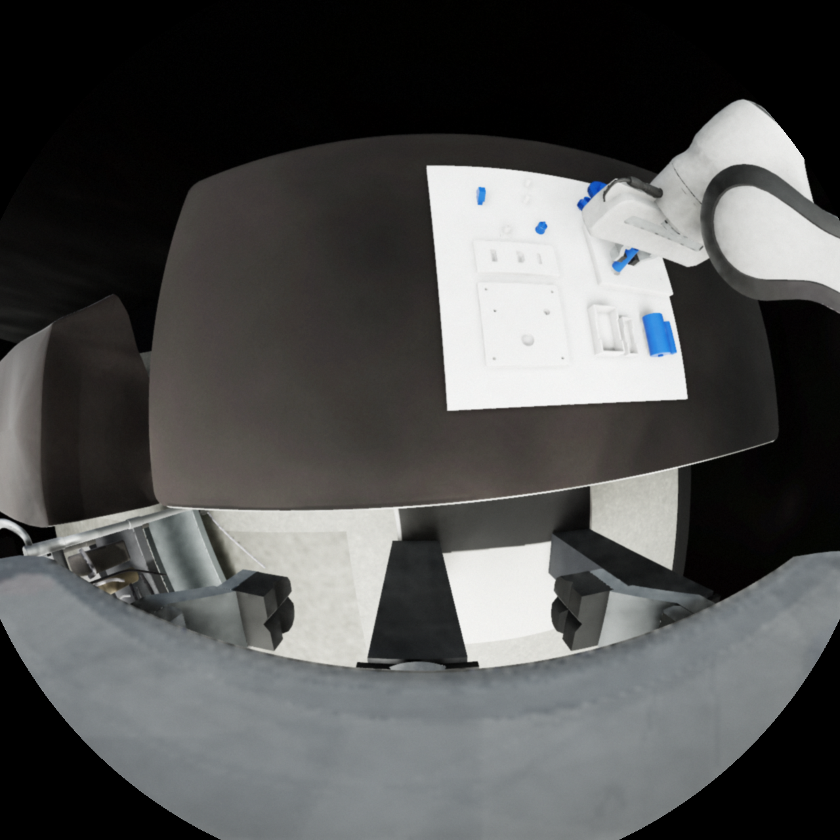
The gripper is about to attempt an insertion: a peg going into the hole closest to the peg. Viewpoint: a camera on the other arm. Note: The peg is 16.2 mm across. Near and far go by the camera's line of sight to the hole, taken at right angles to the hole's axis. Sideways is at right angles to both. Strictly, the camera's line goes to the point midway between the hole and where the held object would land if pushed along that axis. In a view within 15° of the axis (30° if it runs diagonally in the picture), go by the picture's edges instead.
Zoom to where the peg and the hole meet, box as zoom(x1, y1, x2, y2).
zoom(570, 220, 670, 320)
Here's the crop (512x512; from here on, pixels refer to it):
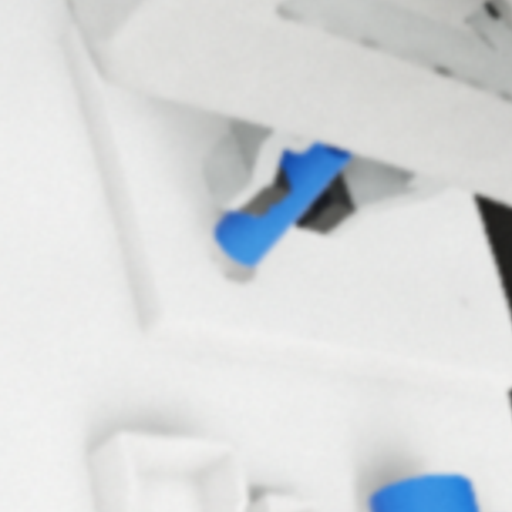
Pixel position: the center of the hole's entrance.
(233, 257)
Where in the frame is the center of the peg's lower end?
(236, 245)
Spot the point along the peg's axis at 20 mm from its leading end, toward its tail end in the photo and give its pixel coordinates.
(273, 201)
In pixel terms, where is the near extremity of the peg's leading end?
(224, 253)
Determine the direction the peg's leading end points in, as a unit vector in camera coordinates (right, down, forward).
[-0.08, 0.27, 0.96]
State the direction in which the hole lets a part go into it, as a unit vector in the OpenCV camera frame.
[-0.02, 0.05, 1.00]
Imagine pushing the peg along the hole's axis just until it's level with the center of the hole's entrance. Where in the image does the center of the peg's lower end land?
(216, 261)
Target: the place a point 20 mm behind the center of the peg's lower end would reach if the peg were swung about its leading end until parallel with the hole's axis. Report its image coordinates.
(273, 213)
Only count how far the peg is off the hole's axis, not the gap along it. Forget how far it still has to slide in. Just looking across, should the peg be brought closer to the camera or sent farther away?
farther away
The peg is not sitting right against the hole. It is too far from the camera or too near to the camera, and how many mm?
Too near to the camera, by 7 mm.
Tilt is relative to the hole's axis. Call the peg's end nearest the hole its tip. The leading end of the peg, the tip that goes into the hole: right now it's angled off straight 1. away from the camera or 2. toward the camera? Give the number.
2
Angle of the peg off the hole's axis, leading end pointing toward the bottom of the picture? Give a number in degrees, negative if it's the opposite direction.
7
